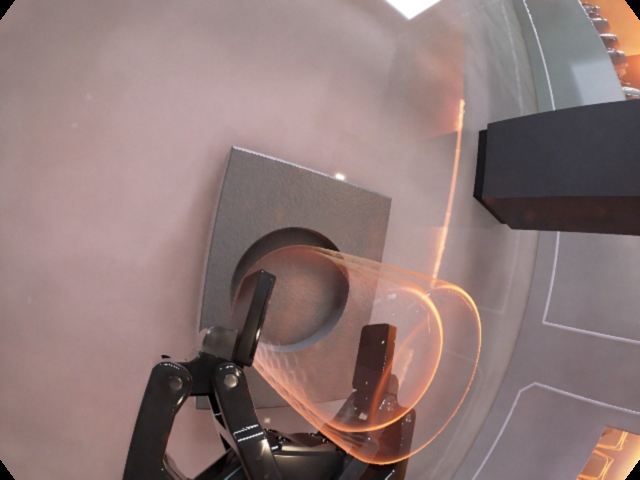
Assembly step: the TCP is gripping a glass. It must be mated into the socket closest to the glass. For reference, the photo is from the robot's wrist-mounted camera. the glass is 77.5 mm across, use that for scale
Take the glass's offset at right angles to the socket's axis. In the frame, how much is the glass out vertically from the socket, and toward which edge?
8.6 mm, toward the bottom edge

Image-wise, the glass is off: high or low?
Low

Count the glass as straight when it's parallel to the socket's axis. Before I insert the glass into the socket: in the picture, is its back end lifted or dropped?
Lifted

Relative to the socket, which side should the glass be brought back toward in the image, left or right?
Right

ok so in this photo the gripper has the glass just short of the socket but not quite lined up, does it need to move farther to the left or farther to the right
farther to the right
